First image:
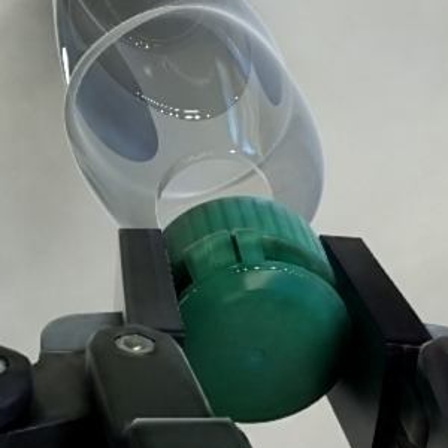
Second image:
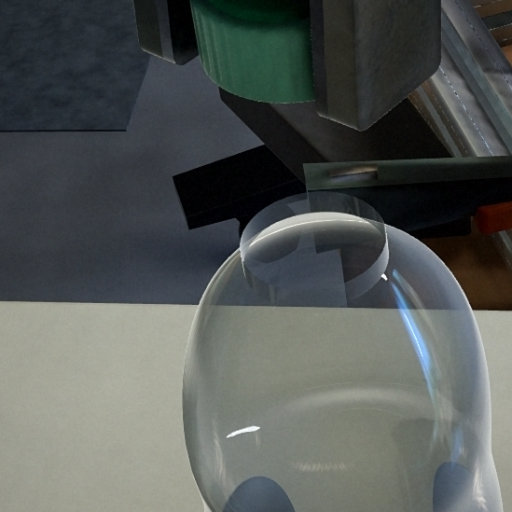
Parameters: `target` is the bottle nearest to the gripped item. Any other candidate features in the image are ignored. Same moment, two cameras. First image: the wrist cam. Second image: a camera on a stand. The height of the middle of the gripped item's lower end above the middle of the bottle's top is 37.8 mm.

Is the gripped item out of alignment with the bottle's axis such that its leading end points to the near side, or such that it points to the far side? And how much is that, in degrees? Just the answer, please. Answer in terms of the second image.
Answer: 0°
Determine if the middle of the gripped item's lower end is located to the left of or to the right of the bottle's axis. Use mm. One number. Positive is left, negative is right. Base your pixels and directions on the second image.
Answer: -2.2
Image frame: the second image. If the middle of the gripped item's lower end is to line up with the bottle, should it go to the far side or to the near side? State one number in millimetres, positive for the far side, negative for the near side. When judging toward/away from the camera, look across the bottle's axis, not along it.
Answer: -5.9
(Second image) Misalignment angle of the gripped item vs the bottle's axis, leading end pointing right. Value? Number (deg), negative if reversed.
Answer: 0
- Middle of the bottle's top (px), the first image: (212, 202)
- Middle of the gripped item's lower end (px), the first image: (234, 274)
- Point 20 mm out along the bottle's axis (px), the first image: (227, 251)
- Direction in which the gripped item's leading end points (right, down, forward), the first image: [0.02, -0.42, 0.91]
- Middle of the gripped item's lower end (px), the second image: (299, 41)
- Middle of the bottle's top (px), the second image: (315, 259)
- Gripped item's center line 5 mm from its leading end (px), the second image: (295, 13)
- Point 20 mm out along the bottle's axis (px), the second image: (301, 162)
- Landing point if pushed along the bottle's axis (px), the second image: (326, 232)
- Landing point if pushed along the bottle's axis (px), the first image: (203, 175)
